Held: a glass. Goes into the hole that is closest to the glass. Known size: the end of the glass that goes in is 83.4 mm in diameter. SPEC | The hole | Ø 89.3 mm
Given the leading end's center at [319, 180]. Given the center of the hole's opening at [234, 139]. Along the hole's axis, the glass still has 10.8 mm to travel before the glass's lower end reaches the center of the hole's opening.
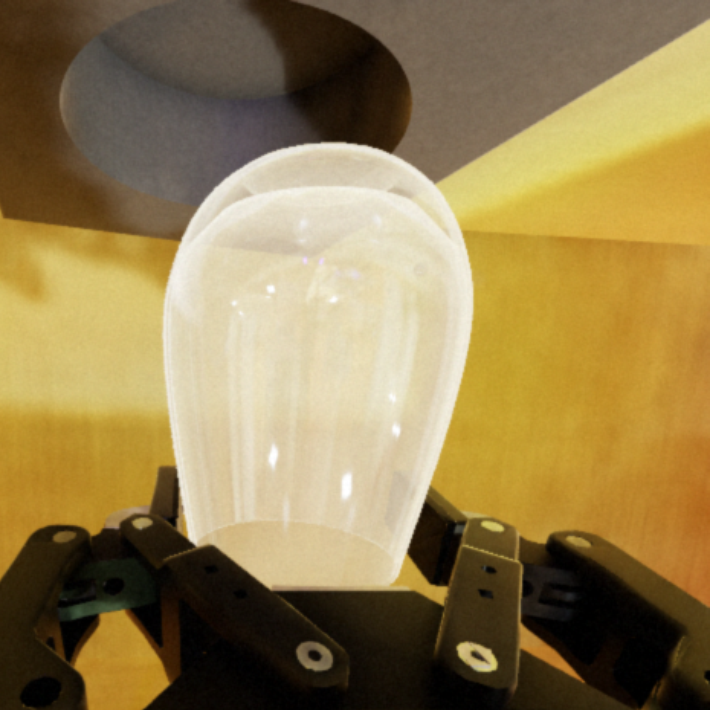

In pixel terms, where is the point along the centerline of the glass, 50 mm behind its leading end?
[305, 372]
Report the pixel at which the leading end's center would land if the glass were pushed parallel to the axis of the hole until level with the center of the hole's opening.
[321, 135]
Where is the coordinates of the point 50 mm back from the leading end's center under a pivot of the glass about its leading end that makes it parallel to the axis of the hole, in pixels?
[309, 371]
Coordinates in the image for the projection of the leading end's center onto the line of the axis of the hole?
[233, 183]
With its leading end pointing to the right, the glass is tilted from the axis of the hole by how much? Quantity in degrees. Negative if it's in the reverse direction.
+1
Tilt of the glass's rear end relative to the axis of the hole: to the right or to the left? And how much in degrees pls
left, 1°
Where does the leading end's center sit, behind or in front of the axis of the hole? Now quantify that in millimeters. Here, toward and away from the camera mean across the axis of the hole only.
in front, 1 mm
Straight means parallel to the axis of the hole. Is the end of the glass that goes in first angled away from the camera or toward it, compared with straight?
toward
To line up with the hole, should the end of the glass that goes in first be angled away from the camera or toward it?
away
